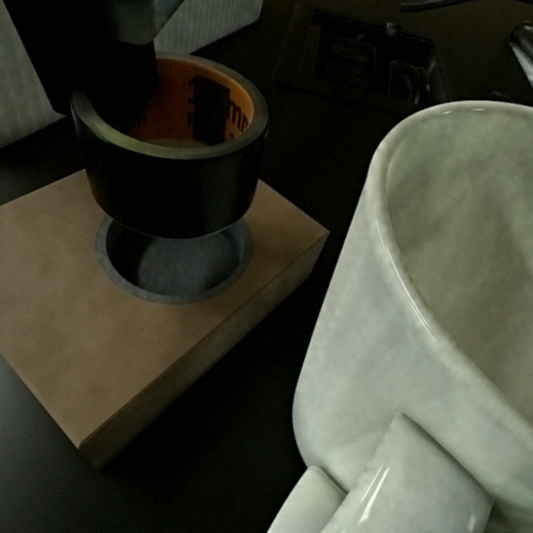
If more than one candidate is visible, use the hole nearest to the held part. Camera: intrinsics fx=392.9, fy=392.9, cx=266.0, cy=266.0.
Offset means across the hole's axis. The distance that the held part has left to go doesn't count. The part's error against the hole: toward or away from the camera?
Toward
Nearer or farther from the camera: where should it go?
farther
